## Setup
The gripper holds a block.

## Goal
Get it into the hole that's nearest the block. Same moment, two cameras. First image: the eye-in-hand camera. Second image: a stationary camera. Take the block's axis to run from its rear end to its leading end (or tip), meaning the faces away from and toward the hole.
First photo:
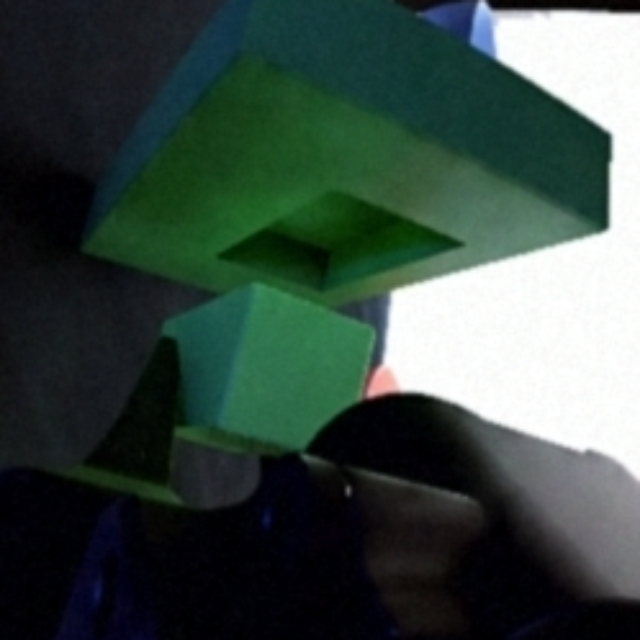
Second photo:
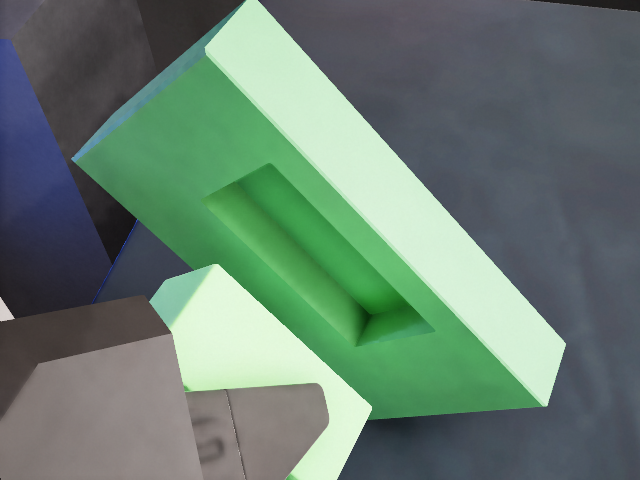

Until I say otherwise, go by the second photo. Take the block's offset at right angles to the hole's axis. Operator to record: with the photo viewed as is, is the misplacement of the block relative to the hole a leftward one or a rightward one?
Leftward
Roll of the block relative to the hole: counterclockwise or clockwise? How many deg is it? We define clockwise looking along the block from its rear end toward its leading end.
0°
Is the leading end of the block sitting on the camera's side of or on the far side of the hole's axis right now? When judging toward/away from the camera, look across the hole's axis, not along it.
far side
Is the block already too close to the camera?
No
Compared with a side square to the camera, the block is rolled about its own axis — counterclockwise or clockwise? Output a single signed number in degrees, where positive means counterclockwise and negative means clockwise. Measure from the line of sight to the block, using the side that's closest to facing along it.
-25
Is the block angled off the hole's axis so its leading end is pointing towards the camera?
yes
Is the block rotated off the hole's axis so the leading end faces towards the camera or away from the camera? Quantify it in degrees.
3° towards
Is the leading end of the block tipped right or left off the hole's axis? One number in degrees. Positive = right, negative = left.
+1
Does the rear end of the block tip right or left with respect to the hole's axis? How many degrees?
1° left
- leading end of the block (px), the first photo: (256, 323)
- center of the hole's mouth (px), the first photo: (326, 250)
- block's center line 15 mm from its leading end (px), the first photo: (240, 385)
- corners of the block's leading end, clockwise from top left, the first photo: (164, 319), (254, 280), (377, 328), (258, 352)
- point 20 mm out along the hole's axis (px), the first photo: (311, 329)
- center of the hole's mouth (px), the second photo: (317, 265)
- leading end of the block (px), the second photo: (269, 342)
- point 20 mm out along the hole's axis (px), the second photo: (284, 322)
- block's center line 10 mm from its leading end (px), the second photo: (250, 373)
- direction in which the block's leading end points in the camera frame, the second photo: [0.45, -0.72, 0.52]
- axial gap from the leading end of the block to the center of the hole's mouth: 21.1 mm
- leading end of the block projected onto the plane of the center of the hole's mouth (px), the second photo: (303, 284)
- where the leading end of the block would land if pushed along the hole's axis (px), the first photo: (274, 239)
